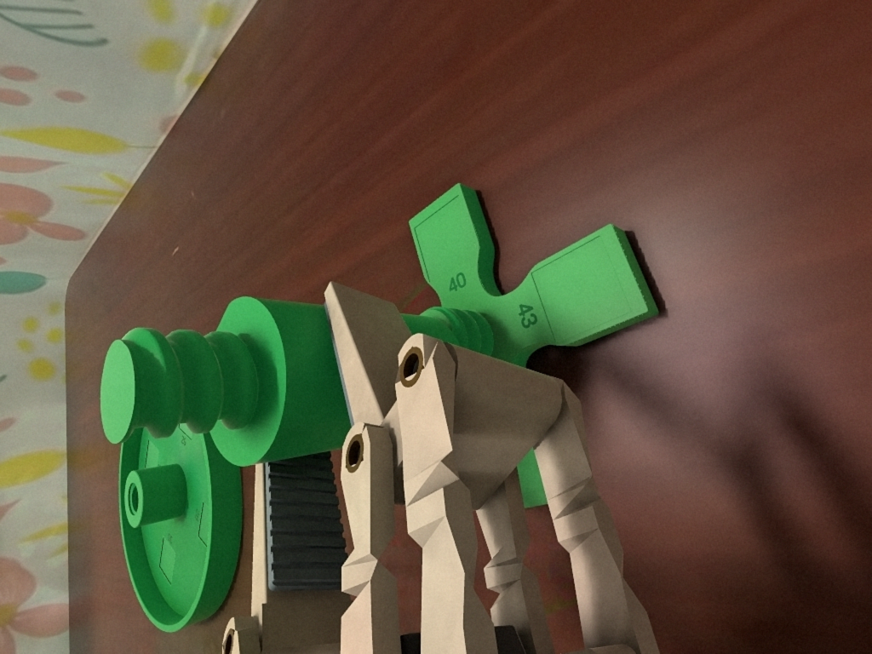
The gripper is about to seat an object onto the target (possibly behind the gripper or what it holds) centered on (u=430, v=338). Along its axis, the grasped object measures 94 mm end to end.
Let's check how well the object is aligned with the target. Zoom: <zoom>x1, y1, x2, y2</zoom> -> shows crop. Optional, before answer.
<zoom>250, 220, 590, 560</zoom>
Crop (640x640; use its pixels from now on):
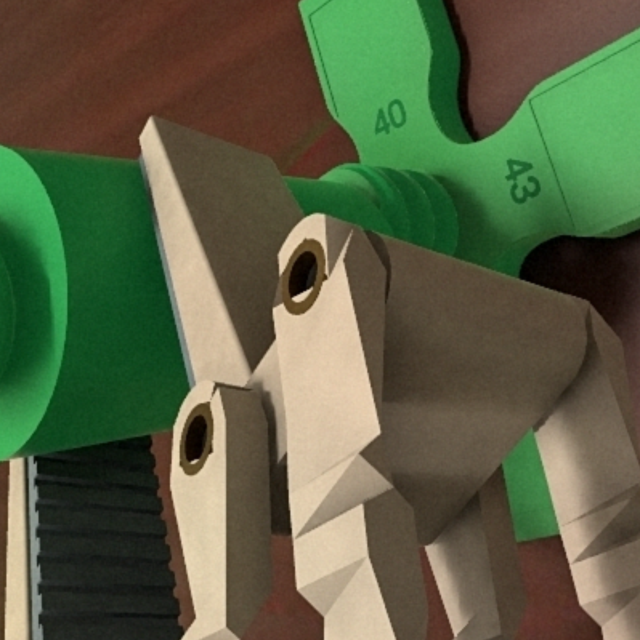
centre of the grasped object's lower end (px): x=317, y=289
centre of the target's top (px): x=338, y=223
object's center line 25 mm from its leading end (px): x=218, y=293
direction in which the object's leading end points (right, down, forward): [0.64, 0.05, 0.76]
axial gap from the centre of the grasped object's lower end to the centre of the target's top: 0.0030 m
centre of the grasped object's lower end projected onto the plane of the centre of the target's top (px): x=328, y=289
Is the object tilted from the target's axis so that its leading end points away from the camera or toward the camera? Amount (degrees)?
away, 1°
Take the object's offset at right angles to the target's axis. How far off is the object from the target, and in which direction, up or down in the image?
12.6 mm down
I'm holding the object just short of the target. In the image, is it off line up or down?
down
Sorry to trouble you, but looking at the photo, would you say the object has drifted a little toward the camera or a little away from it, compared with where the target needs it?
away
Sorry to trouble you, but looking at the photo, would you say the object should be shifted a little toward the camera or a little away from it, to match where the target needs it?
toward
